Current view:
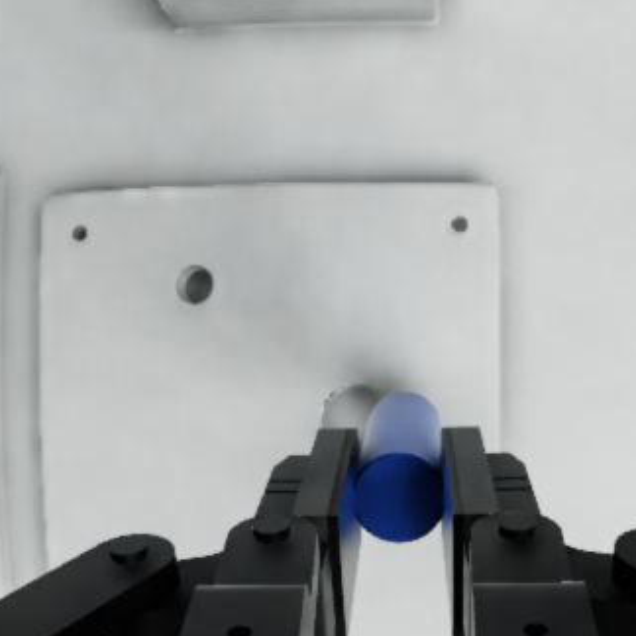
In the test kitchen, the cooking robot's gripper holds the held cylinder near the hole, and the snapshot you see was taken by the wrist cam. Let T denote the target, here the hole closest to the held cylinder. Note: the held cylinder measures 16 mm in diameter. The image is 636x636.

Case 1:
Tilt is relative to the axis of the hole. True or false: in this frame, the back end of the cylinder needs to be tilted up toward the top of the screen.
True
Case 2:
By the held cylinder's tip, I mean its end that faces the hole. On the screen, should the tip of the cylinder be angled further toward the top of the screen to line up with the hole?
No
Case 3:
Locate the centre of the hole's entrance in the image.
(356, 422)
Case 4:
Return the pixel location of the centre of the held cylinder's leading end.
(404, 426)
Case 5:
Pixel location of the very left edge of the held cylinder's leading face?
(368, 426)
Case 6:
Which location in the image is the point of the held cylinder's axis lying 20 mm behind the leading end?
(402, 451)
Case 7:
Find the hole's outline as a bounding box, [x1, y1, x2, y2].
[318, 384, 394, 460]
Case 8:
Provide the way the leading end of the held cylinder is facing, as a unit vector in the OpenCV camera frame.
[-0.04, -0.22, 0.97]
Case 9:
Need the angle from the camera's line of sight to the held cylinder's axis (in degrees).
14°
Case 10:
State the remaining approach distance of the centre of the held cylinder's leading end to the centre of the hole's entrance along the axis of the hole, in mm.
Can't tell exactly when looking along the axis: roughly 4 to 25 mm. A look from the side would help.
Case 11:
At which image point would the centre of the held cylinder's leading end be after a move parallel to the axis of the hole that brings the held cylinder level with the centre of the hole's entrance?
(404, 424)
